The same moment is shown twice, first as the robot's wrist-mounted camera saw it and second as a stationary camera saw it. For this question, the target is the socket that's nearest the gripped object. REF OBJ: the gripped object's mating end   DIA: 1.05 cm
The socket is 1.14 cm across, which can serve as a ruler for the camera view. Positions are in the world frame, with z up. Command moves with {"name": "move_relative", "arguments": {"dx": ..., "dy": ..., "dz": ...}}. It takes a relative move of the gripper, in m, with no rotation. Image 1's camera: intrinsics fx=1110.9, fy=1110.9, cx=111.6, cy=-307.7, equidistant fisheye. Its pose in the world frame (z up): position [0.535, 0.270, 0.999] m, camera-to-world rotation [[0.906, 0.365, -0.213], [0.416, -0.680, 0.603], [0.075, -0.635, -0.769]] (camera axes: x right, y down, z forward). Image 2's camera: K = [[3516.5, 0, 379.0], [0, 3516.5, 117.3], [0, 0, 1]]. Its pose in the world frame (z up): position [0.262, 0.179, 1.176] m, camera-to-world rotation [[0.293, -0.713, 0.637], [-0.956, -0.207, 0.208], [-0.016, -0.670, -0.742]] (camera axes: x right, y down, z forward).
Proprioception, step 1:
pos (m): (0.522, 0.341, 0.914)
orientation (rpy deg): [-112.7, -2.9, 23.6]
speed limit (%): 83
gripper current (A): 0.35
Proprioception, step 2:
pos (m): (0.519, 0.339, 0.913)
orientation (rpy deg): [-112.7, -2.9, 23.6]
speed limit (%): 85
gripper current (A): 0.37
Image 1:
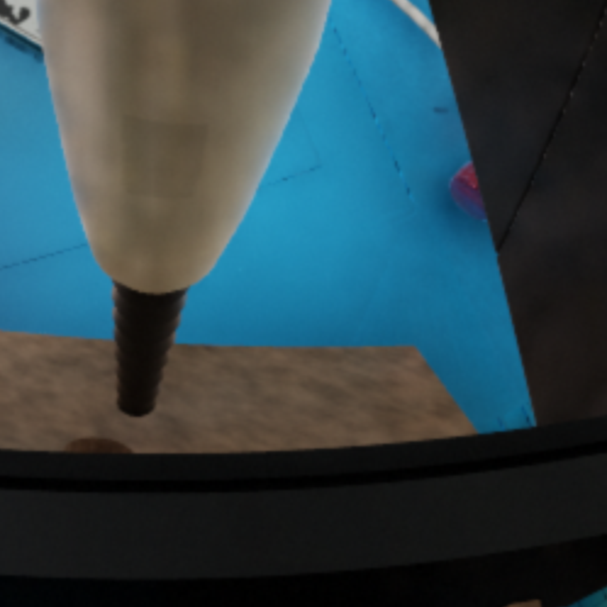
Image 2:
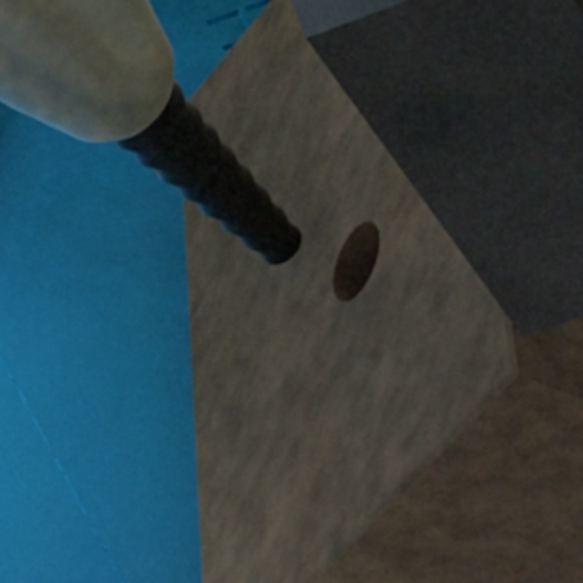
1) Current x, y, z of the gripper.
(0.519, 0.339, 0.913)

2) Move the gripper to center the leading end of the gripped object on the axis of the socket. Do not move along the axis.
{"name": "move_relative", "arguments": {"dx": -0.003, "dy": -0.005, "dz": 0.006}}

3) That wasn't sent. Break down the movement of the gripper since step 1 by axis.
(-0.003, -0.002, -0.001)
